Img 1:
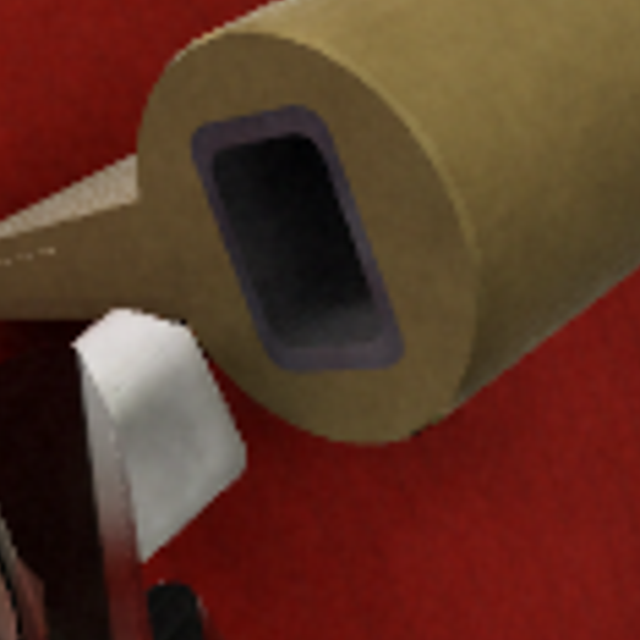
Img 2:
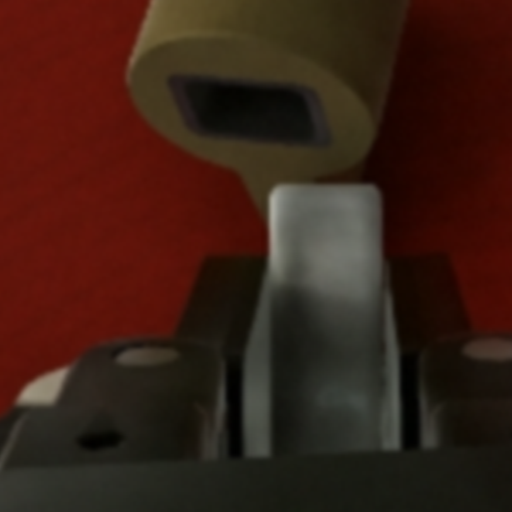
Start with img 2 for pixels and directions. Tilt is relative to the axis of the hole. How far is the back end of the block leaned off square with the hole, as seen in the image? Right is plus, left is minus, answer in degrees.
13°

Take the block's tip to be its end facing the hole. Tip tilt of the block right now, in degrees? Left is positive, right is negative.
+13°

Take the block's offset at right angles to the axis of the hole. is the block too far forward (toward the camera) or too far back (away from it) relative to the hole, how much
too far back, 8 mm

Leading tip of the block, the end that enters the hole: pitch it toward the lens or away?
Away

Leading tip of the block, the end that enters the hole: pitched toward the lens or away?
Toward the lens

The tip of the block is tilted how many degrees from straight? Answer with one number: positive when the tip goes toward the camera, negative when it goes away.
+5°

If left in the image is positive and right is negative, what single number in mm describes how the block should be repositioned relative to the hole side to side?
+10 mm

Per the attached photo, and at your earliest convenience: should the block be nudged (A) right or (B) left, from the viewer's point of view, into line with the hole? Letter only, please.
B

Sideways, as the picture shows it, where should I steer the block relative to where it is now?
Further left

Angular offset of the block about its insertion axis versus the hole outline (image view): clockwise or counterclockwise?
clockwise
